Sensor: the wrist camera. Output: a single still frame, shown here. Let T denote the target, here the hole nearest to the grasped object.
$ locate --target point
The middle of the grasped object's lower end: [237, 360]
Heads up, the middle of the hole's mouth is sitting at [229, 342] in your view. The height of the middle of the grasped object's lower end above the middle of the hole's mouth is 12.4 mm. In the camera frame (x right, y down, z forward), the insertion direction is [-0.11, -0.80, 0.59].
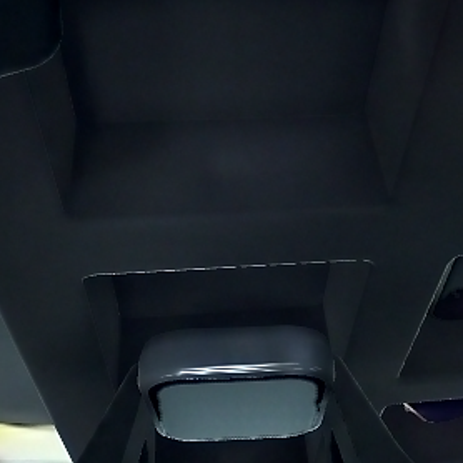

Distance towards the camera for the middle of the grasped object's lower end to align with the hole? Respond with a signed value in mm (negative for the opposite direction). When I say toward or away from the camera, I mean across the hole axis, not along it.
-13.7
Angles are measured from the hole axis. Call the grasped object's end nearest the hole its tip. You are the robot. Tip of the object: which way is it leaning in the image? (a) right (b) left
a
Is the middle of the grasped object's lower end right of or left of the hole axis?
Right
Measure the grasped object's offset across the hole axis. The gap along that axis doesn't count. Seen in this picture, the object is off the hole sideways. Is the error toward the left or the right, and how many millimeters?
Toward the right, 1.3 mm
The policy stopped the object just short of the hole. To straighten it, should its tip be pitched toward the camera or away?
Its tip should be pitched away from the camera.
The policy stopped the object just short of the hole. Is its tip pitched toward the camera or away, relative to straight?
Its tip is pitched toward the camera.
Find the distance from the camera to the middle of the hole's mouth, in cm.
16.1 cm
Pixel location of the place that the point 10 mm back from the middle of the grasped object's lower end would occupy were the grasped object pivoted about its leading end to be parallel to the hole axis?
[241, 404]
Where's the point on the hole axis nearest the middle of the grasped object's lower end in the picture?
[233, 389]
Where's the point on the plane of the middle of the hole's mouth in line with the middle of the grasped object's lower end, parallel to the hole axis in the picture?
[232, 310]
